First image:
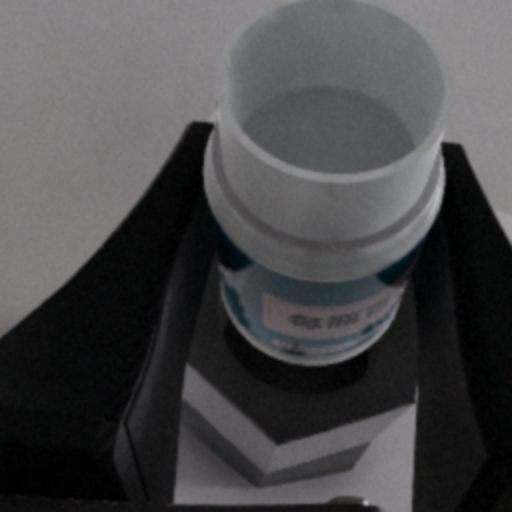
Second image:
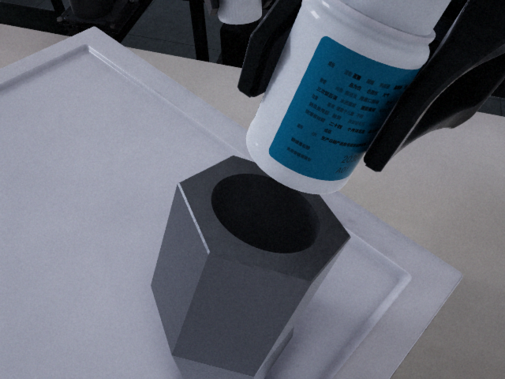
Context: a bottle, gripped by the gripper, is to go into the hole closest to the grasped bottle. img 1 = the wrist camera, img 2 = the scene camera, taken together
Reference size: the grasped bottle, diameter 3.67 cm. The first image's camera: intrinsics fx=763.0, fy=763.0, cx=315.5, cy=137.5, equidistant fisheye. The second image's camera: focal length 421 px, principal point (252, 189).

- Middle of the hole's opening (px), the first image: (308, 308)
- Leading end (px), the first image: (311, 282)
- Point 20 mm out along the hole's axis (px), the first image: (317, 277)
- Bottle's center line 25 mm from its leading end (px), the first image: (317, 229)
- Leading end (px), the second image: (295, 158)
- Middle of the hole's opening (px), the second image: (266, 209)
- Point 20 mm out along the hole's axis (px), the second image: (286, 166)
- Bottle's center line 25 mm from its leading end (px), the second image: (329, 95)
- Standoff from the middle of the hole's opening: 22.9 mm
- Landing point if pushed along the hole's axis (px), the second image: (272, 208)
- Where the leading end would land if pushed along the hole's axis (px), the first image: (301, 316)
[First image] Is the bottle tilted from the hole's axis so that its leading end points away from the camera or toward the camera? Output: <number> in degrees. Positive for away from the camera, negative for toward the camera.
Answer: -1
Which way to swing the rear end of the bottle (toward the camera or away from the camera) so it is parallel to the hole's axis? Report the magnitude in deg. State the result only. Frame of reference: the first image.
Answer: 1 degree toward
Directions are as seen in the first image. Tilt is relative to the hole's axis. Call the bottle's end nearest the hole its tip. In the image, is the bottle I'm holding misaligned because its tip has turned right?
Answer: Yes
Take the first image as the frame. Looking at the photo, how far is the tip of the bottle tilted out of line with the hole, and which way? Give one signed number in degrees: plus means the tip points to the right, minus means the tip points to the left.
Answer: 3°
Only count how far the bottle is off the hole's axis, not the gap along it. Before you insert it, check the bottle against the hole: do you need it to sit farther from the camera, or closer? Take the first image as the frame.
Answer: Farther
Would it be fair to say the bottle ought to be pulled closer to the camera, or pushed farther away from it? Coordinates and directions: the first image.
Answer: pushed
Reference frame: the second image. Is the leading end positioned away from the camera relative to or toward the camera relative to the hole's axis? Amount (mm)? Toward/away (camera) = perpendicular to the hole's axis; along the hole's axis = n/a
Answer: 2.0 mm away
